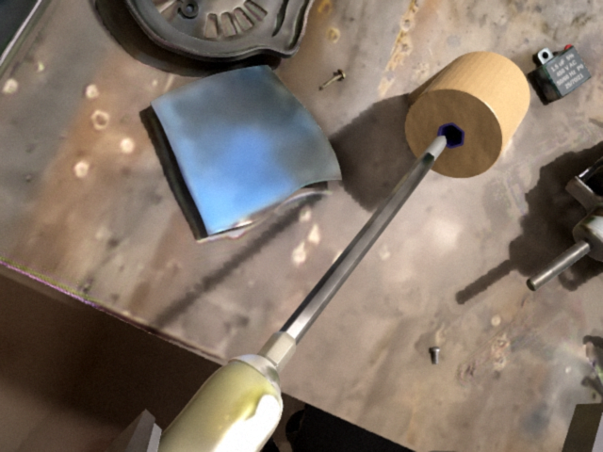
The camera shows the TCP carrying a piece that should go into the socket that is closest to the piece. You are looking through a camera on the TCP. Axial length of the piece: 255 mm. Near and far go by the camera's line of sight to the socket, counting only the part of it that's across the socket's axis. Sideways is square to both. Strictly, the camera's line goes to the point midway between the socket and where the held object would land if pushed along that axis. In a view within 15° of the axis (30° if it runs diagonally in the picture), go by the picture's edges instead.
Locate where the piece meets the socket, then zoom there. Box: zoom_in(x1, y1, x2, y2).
zoom_in(410, 80, 510, 180)
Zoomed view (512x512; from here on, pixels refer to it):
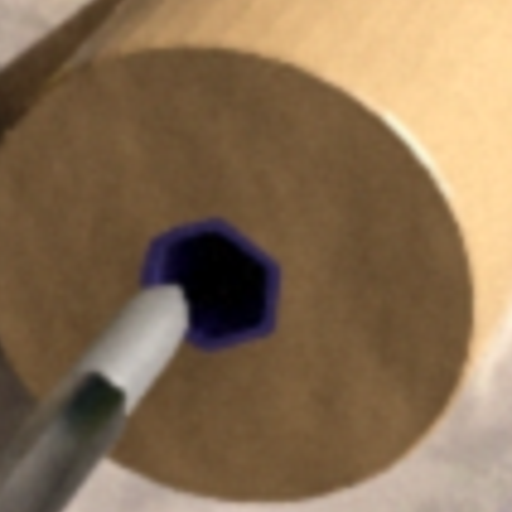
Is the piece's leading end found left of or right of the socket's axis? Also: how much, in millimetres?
2.3 mm left
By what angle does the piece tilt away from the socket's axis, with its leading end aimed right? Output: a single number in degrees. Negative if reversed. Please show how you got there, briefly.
Leading end at (176, 291)
30 mm back along its center line: (45, 459)
If it were straight, that would be at (43, 461)
The difference has a component of 0.4 px right
At about 11.91 px/mm, that's 0.4 / 11.91 = 0.0 mm
Its back end leans asin(0.0 / 30) = 0° that way
Answer: 0
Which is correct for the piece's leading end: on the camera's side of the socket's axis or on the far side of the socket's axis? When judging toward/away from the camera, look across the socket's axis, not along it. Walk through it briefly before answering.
Leading end at (176, 291), socket at (211, 286)
Gap along the axis ≈ 7.5 mm
Pushed straight in, it lands at (206, 252)
Its miss has a component of 24.2 px towards the camera
Scale that way ≈ 9.21 px/mm
Offset = 24.2 / 9.21 = 2.6 mm
Answer: Camera's side
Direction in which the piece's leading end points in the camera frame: [0.54, -0.58, 0.61]
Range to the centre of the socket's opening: 25.7 cm
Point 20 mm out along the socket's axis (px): (129, 393)
